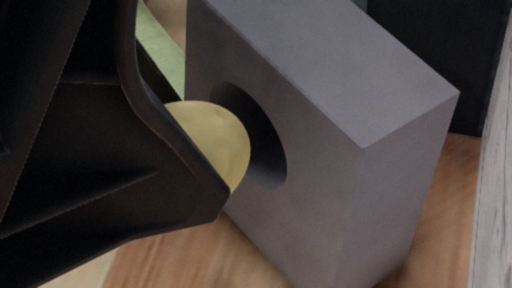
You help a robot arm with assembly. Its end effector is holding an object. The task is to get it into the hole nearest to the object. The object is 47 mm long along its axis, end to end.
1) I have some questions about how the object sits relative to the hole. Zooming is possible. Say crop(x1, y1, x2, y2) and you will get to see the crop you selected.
crop(80, 28, 340, 288)
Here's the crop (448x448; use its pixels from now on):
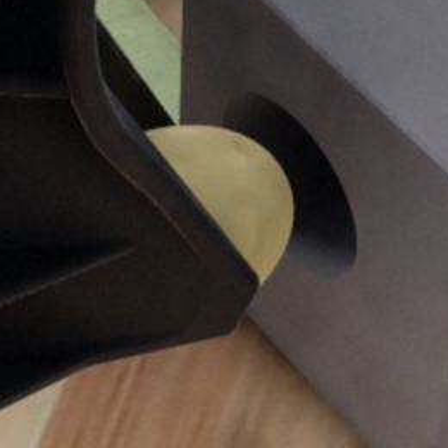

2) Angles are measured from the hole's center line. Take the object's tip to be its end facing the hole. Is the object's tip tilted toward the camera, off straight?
No.

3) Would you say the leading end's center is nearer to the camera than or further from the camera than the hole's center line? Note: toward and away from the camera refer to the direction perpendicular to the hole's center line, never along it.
Nearer

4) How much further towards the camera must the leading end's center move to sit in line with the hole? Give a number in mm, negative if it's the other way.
-3.1

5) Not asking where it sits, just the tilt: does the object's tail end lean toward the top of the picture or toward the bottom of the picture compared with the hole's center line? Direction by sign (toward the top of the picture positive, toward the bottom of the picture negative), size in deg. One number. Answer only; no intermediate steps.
1

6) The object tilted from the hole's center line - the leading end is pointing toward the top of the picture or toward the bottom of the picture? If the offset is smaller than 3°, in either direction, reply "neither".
neither
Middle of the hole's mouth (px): [287, 186]
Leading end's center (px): [276, 175]
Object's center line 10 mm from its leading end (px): [227, 199]
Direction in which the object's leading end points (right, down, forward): [0.77, -0.40, 0.49]
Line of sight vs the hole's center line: 63°
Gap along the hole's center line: 2.5 mm
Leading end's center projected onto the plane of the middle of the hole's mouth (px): [288, 169]
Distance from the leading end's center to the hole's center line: 4.0 mm
